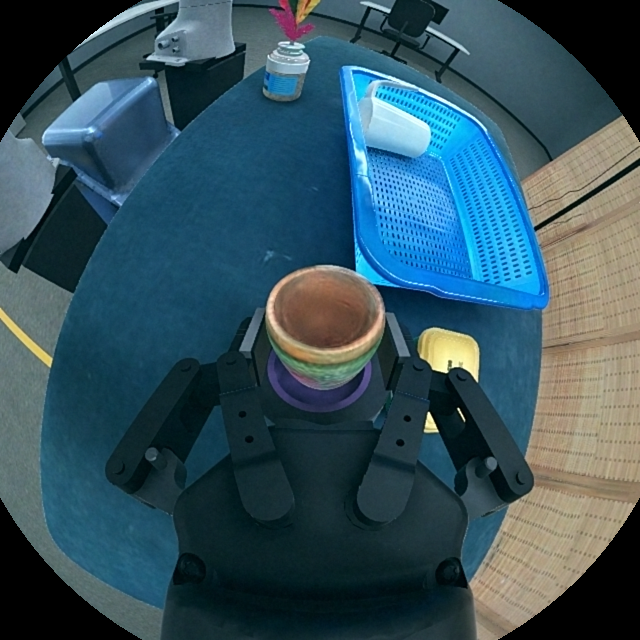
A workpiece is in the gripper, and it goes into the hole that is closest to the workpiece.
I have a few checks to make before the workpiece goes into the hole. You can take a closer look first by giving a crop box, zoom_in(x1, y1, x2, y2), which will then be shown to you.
zoom_in(220, 260, 440, 480)
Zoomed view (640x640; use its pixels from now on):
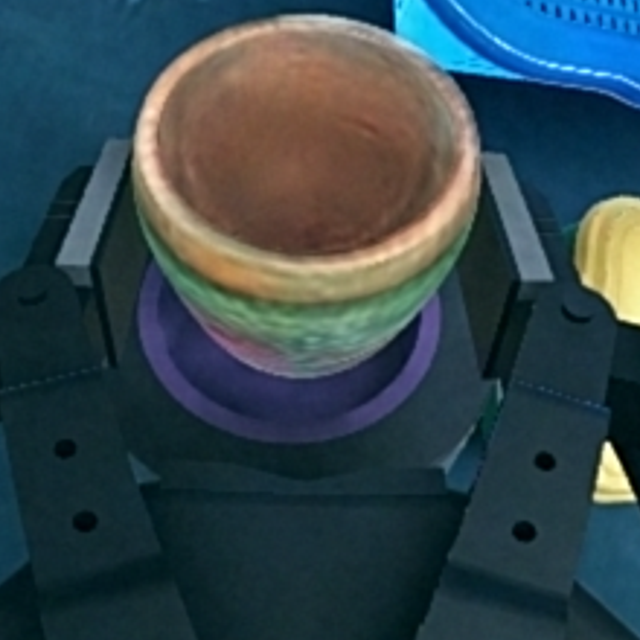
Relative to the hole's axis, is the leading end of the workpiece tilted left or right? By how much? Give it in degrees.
Right, 1°
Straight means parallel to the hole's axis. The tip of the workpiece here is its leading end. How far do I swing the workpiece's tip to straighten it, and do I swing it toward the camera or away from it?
5°, toward the camera
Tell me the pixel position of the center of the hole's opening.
(289, 301)
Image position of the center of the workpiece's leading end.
(301, 285)
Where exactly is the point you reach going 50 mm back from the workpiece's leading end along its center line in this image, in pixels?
(307, 132)
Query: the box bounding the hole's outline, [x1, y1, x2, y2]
[157, 201, 420, 423]
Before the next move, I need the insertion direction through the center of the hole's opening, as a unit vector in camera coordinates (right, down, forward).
[-0.02, 0.68, 0.73]
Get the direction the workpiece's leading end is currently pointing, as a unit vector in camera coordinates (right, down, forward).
[-0.01, 0.62, 0.78]
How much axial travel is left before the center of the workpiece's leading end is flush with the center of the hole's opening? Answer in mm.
7.2 mm
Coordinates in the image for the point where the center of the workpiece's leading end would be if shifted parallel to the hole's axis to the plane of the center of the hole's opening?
(300, 303)
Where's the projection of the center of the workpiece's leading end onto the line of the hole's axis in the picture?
(290, 284)
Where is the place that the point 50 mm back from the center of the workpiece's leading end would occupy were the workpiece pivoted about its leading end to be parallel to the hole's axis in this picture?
(312, 116)
